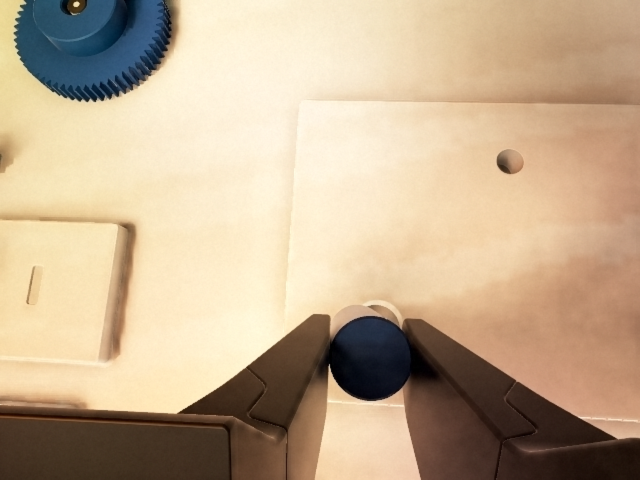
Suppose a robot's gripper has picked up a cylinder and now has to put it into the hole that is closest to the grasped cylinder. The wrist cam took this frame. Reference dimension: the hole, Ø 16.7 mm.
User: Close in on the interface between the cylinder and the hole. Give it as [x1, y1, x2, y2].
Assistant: [260, 230, 430, 400]
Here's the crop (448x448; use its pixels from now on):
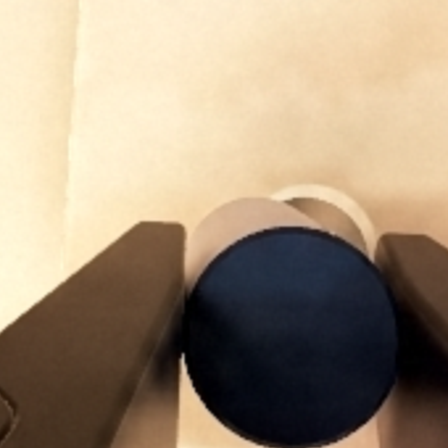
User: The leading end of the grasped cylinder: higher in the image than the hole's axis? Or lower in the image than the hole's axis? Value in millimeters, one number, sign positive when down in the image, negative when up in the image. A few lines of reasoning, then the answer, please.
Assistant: Leading end at [255, 270], hole at [309, 253]
Gap along the axis ≈ 18.5 mm
Pushed straight in, it lands at [255, 277]
Its miss has a component of 23.5 px down in the image
Scale that way ≈ 8.23 px/mm
Offset = 23.5 / 8.23 = 2.9 mm
So: 2.9
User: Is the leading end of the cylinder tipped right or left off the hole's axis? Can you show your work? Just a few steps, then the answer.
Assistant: Leading end at [255, 270]
30 mm back along its center line: [274, 305]
If it were straight, that would be at [256, 254]
The difference has a component of 17.3 px right
At about 11.52 px/mm, that's 17.3 / 11.52 = 1.5 mm
Its top leans asin(1.5 / 30) = 3° that way, so its leading end points left
So: left
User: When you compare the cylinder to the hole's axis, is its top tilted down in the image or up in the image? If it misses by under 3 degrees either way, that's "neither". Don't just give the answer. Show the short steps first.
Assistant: Leading end at [255, 270]
30 mm back along its center line: [274, 305]
If it were straight, that would be at [256, 254]
The difference has a component of 51.1 px down in the image
At about 11.69 px/mm, that's 51.1 / 11.69 = 4.4 mm
Its top leans asin(4.4 / 30) = 8° that way, so its leading end points up in the image
So: down
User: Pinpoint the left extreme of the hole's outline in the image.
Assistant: [241, 254]
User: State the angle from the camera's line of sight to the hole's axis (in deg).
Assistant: 4 degrees
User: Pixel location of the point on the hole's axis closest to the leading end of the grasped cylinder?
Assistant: [316, 243]
